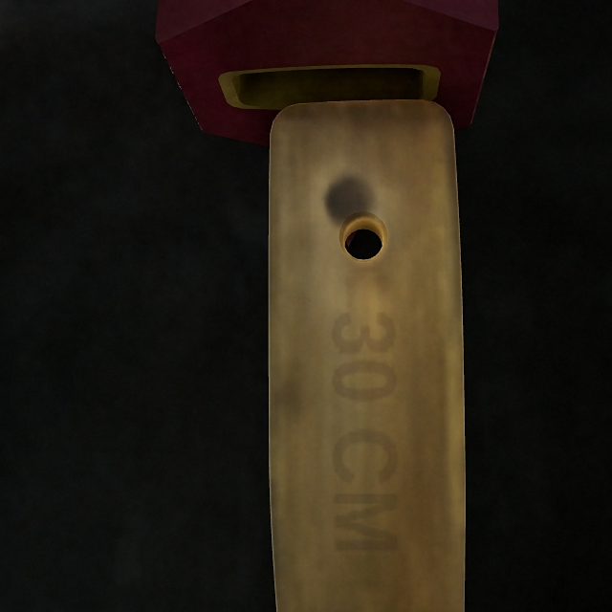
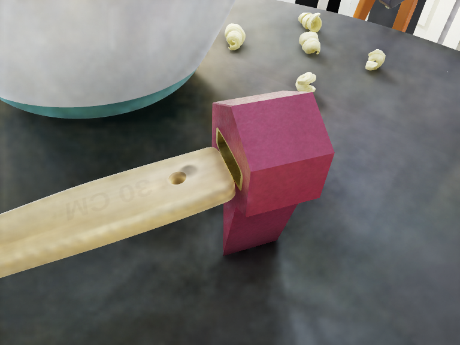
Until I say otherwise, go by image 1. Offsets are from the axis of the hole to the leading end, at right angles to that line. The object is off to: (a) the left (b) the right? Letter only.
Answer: b
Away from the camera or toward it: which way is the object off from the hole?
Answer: away
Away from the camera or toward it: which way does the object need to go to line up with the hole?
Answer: toward
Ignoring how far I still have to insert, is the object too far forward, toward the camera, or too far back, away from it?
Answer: It's too far back.
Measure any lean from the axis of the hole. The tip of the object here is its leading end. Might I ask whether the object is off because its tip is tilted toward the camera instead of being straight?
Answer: Yes
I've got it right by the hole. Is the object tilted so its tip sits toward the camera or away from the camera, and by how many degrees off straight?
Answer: Tip toward the camera, 6.5°
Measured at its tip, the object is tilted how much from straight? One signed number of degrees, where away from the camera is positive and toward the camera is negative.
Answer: -6.5°
